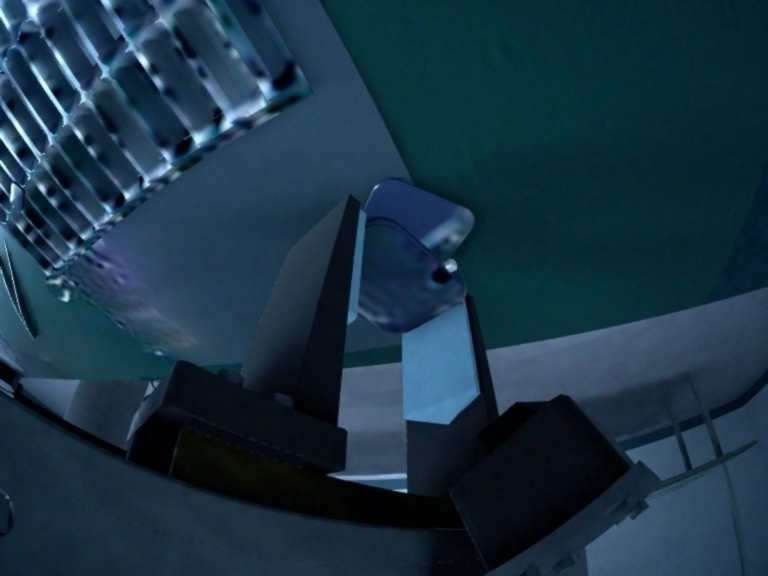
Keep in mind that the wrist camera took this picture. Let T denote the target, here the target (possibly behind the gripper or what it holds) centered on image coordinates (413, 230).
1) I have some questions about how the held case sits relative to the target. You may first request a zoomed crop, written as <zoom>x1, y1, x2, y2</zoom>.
<zoom>200, 70, 500, 370</zoom>
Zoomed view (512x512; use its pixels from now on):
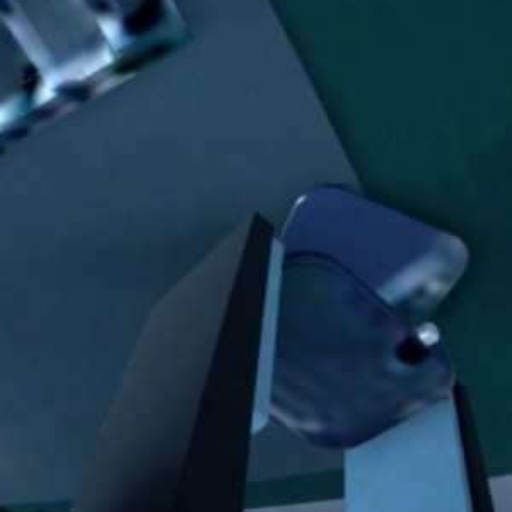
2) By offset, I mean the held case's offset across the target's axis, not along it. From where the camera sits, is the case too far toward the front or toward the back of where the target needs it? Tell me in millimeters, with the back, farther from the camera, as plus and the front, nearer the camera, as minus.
-12.1 mm
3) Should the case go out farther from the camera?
Yes
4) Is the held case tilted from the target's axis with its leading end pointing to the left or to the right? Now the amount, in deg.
Right, 1°
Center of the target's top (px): [364, 273]
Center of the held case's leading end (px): [329, 348]
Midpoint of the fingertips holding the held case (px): [317, 354]
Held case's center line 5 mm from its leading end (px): [329, 367]
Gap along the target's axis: 39.1 mm
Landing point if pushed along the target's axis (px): [328, 235]
